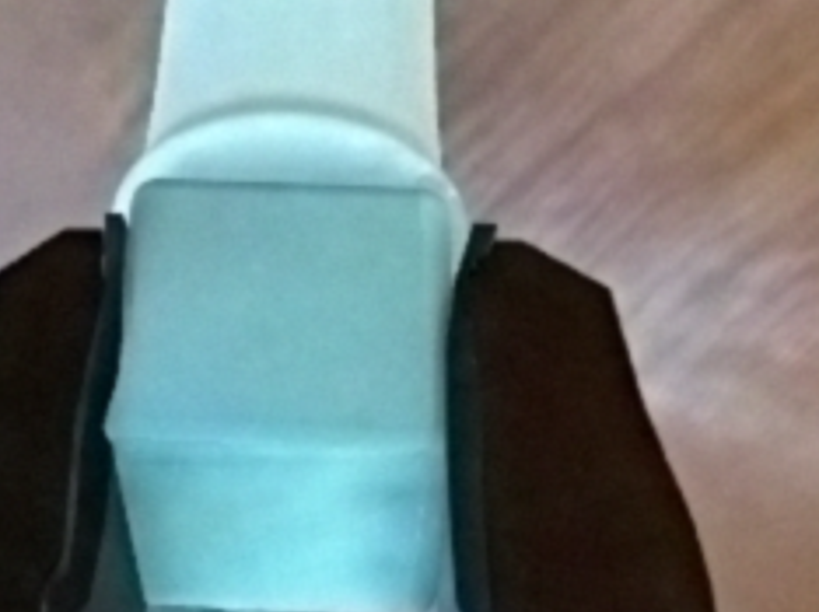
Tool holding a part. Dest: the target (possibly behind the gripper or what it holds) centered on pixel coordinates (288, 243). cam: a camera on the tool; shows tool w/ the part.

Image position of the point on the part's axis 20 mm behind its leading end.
[279, 482]

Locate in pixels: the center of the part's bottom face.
[288, 268]

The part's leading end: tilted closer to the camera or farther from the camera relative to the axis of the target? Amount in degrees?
Farther, 1 degree

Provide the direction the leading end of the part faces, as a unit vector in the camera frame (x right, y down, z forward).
[0.07, -0.72, 0.69]

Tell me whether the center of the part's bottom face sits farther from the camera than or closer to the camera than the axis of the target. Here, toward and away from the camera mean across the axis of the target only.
Farther

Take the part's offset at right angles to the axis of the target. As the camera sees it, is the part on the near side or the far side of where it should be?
the far side

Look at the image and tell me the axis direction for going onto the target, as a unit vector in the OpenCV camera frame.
[0.08, -0.73, 0.68]

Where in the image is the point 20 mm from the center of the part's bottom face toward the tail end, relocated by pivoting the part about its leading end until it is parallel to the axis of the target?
[278, 484]

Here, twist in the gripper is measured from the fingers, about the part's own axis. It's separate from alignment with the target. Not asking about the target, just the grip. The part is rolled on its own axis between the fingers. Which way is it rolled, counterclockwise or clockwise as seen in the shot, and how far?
Clockwise, 3°

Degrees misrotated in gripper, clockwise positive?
+3°

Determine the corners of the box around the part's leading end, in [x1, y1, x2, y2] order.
[132, 166, 450, 358]

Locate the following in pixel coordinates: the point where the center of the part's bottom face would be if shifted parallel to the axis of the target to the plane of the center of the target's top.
[289, 256]

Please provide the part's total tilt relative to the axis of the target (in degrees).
1 degree

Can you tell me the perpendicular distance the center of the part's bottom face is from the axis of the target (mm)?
2 mm
